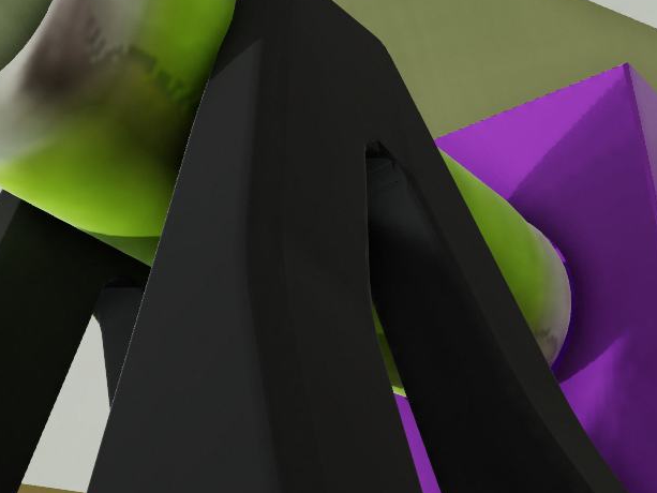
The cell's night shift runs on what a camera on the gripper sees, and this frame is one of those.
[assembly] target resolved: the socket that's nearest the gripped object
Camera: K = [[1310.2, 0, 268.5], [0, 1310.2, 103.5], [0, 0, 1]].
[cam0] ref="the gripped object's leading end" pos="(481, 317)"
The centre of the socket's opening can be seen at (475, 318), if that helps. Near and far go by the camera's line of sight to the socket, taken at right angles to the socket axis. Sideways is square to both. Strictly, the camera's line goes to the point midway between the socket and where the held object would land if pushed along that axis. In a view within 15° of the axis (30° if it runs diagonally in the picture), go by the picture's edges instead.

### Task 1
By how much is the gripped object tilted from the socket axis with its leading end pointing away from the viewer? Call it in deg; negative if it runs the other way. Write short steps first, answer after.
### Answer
If it were straight, the gripped object would be seen about 36° from end-on
It's seen about 36° from end-on
Its back end leans 36 - 36 = 0°
Final answer: 0

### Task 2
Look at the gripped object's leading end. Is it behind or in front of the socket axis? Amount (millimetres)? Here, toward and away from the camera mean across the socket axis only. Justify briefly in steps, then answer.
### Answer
Leading end at (481, 317), socket at (475, 318)
Gap along the axis ≈ 2.9 mm
Pushed straight in, it lands at (495, 326)
Its miss has a component of 21.1 px toward the viewer
Scale that way ≈ 8.26 px/mm
Offset = 21.1 / 8.26 = 2.6 mm
Final answer: In front, 2.6 mm

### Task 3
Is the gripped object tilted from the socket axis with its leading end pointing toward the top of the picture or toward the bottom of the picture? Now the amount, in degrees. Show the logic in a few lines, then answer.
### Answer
Leading end at (481, 317)
50 mm back along its center line: (140, 96)
If it were straight, that would be at (140, 101)
The difference has a component of 3.5 px toward the top of the picture
At about 13.56 px/mm, that's 3.5 / 13.56 = 0.3 mm
Its back end leans asin(0.3 / 50) = 0° that way
Final answer: 0°
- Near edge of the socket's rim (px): (557, 370)
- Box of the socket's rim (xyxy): [385, 218, 575, 426]
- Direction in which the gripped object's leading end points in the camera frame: [0.61, 0.43, 0.66]
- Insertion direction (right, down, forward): [0.61, 0.43, 0.67]
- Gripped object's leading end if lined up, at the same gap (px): (461, 309)
